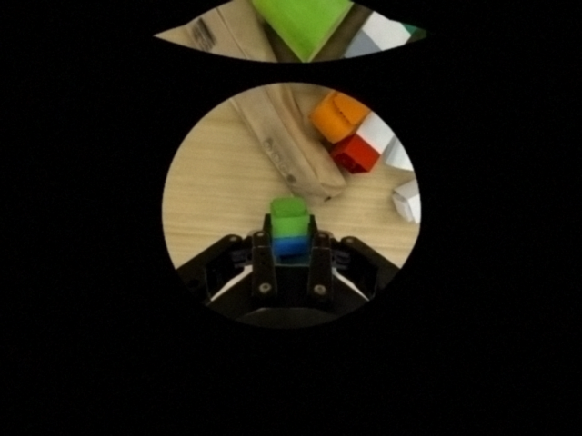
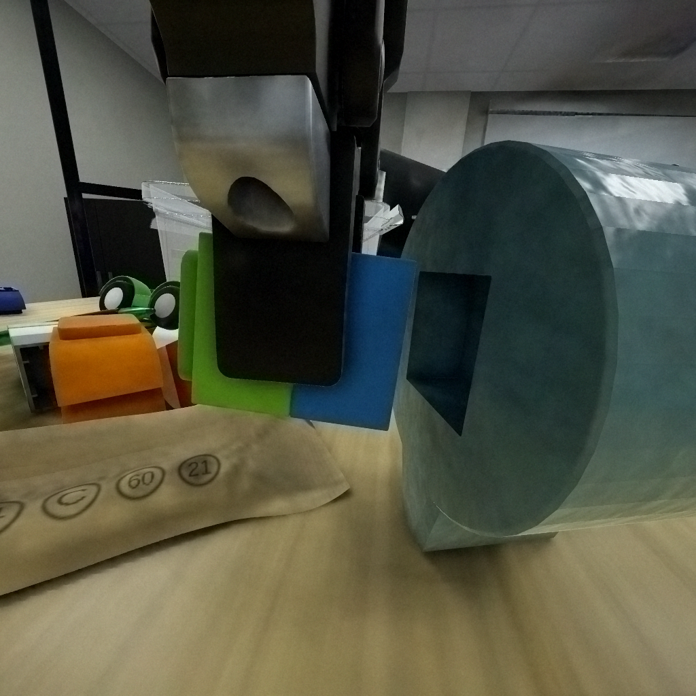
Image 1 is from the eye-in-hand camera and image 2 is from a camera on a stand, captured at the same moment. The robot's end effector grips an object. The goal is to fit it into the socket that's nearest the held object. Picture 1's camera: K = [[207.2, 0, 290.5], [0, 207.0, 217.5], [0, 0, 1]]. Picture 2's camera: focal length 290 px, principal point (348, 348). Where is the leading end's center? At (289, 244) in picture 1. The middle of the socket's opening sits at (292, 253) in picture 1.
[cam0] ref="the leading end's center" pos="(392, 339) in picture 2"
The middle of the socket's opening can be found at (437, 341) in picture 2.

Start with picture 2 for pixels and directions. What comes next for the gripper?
Tilt the object's tail end 7 deg toward the bottom of the picture and 11 deg toward the viewer, pivoting on its leading end. Roll it 6 deg clockwise, as seen from its tail end. Shift the object 0.6 mm away from the viewer. Then slide it straight in.

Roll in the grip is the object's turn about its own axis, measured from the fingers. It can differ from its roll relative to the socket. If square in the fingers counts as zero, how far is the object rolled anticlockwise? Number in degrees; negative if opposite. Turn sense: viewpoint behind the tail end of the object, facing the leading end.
7
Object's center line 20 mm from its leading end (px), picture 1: (288, 226)
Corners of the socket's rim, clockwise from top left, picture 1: (277, 247), (307, 241), (310, 260), (275, 267)
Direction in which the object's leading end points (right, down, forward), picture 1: [0.01, 0.87, 0.49]
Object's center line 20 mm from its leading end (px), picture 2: (308, 327)
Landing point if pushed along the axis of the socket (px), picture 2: (438, 340)
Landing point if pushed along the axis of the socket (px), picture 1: (291, 253)
